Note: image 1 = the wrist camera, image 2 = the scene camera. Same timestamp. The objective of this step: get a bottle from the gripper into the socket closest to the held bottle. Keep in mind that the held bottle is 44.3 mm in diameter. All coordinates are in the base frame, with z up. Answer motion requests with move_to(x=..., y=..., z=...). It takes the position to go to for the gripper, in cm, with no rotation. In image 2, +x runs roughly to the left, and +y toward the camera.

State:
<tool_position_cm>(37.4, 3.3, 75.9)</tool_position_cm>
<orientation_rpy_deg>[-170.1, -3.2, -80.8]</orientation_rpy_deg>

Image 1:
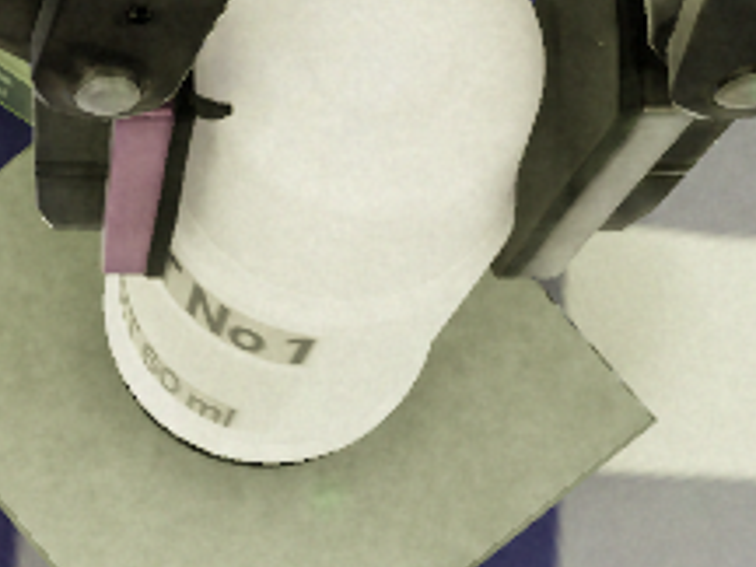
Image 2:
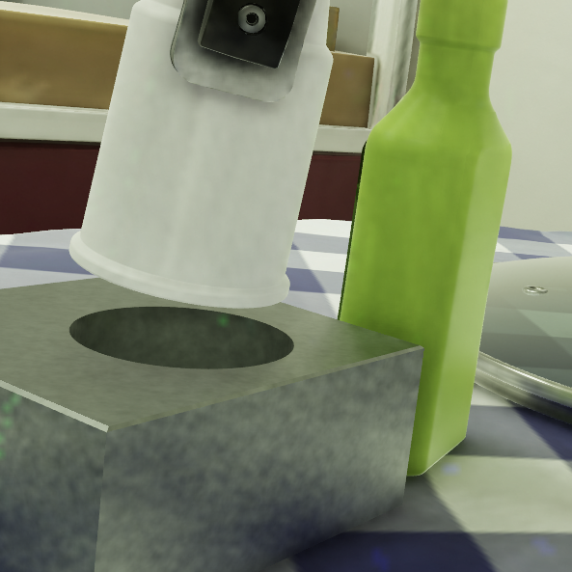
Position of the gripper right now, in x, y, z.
(37.4, 3.3, 75.9)
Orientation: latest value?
[-170.1, -3.2, -80.8]
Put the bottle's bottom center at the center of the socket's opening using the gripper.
move_to(x=37.2, y=3.4, z=74.6)
